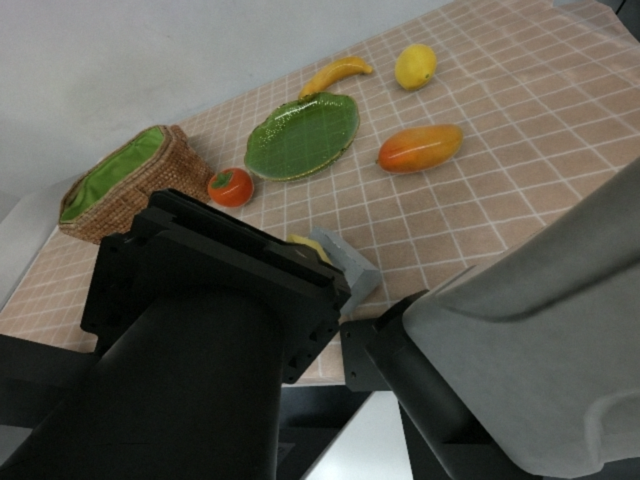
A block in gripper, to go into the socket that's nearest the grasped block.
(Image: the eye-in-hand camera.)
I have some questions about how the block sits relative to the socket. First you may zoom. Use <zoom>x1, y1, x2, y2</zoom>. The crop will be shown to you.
<zoom>260, 200, 380, 320</zoom>
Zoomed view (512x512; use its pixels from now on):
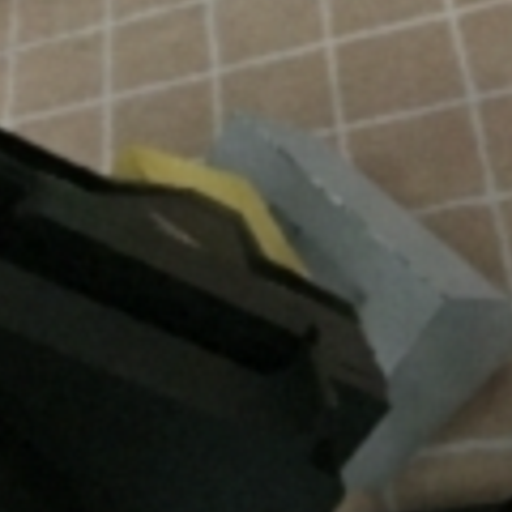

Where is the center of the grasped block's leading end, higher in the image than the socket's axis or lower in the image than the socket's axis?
higher

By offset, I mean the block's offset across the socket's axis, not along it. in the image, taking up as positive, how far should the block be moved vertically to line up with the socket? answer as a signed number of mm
-5.3 mm

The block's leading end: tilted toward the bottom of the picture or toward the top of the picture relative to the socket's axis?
down

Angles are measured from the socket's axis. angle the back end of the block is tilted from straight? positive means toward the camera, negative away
-11°

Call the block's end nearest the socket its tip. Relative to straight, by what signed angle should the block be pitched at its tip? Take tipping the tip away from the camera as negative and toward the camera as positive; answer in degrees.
-11°

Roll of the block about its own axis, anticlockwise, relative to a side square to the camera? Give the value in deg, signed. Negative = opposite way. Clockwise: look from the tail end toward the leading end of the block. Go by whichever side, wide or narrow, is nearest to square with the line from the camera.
-31

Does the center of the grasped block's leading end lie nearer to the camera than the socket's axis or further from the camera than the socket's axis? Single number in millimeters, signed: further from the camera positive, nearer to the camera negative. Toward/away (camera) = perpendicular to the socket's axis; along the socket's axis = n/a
-10.0

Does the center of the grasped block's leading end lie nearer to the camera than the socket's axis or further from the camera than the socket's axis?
nearer

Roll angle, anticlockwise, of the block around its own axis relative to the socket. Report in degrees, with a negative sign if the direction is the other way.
-3
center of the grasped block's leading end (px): (235, 282)
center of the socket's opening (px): (279, 306)
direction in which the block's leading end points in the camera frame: [0.74, 0.29, 0.61]
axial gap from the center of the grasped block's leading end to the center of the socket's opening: 30.5 mm
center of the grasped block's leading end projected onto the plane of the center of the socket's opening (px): (311, 286)
